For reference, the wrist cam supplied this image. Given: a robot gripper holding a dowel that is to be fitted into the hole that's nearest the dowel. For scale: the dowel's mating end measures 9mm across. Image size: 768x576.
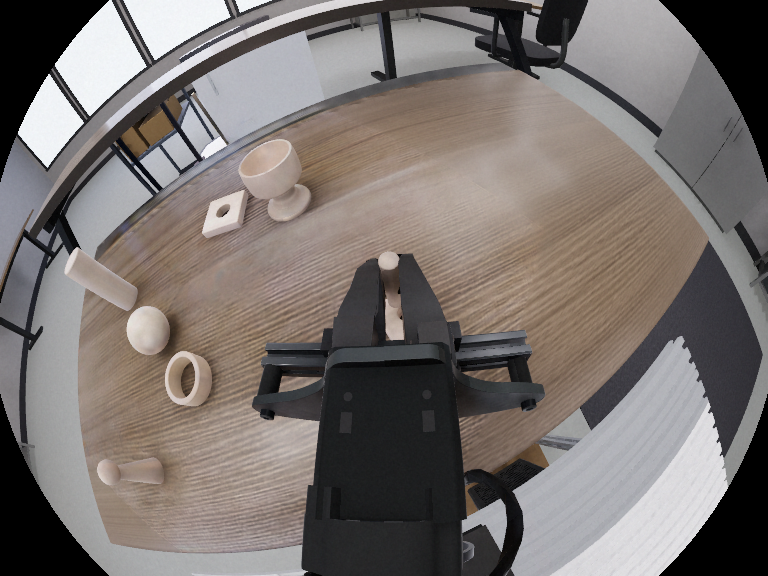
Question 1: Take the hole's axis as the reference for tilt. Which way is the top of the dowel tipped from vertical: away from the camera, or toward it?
toward

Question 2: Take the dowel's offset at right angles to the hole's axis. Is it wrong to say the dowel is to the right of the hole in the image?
Yes

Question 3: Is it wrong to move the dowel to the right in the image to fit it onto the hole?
No

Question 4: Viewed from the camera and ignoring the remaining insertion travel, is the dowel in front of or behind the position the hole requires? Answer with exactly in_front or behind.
behind

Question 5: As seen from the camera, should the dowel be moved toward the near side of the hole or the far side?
near

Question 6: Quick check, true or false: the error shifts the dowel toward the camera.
False
